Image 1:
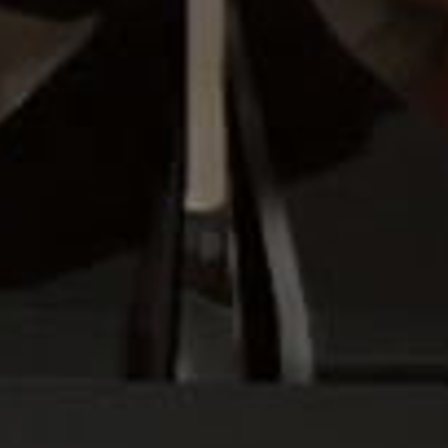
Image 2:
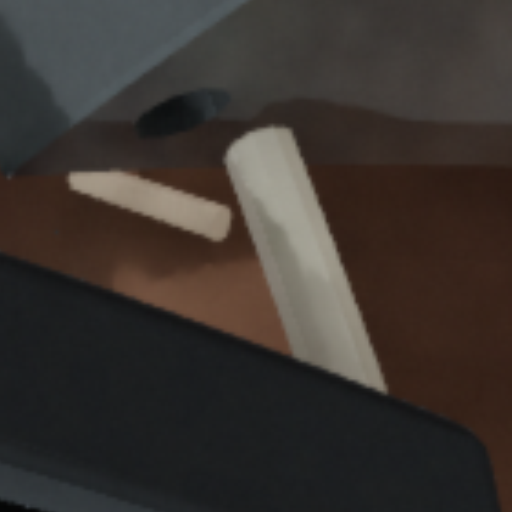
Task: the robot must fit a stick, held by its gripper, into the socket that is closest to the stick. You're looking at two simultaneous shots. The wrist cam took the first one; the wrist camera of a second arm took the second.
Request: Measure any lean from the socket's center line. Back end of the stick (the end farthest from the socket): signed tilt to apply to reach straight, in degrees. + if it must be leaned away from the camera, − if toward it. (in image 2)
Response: 8°

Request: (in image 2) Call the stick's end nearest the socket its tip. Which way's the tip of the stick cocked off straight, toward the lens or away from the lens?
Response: Away

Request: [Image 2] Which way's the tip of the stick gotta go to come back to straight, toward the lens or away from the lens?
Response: Toward

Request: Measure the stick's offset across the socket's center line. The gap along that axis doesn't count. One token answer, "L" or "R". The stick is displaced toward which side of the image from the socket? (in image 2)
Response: R

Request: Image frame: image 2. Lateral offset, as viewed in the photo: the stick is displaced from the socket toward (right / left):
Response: Right

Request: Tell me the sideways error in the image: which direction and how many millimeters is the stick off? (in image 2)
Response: Right, 3 mm

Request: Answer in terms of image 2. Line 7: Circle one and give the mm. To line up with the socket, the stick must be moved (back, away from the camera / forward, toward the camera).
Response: Forward, toward the camera, 2 mm

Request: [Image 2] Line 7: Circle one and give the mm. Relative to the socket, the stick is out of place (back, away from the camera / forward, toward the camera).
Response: Back, away from the camera, 2 mm

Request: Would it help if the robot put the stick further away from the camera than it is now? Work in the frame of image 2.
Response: No
